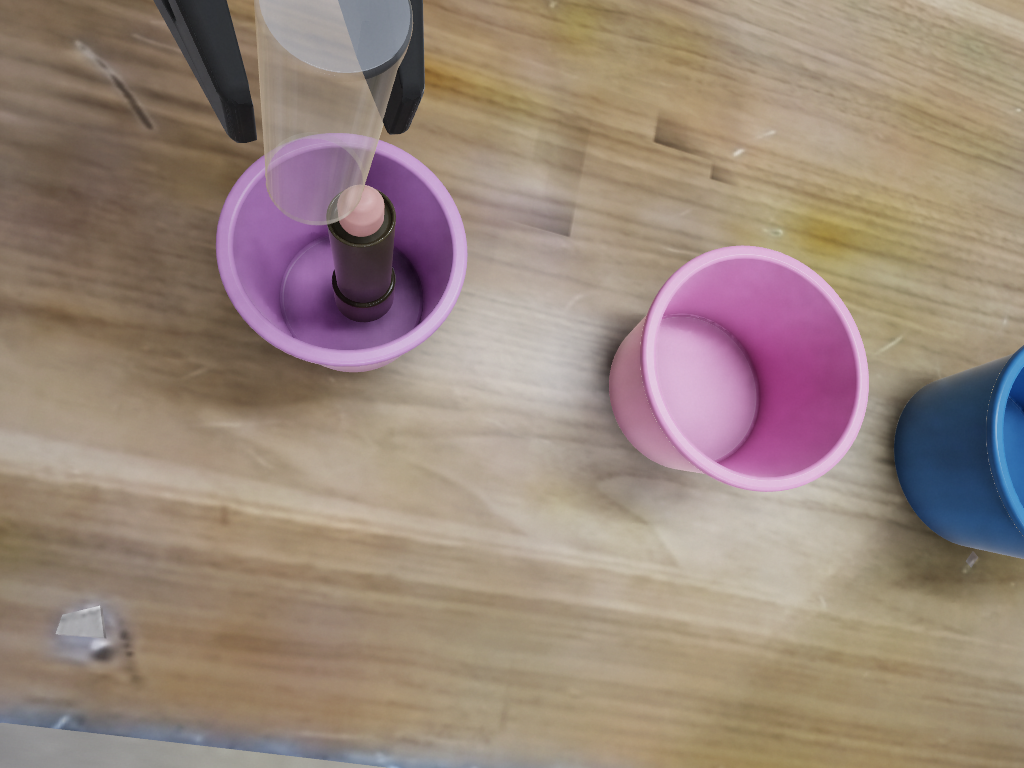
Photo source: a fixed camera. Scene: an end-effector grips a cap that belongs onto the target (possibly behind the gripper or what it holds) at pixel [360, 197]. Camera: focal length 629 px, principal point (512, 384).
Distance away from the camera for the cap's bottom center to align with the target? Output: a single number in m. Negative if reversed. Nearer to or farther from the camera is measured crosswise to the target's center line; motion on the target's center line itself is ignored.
-0.0034

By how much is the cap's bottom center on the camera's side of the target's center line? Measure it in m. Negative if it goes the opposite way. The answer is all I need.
-0.0034

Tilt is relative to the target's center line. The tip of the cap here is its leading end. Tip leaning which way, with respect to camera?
Away from the camera.

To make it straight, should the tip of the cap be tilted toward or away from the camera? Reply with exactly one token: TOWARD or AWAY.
TOWARD

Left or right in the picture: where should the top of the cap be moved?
Left

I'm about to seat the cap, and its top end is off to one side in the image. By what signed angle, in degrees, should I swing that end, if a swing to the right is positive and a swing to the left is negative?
-7°

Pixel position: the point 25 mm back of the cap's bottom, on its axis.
(320, 129)

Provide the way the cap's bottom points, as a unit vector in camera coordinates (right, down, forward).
[-0.33, 0.07, 0.94]

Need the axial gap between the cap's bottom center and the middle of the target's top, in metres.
0.0017

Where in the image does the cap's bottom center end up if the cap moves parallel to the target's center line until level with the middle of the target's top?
(316, 185)
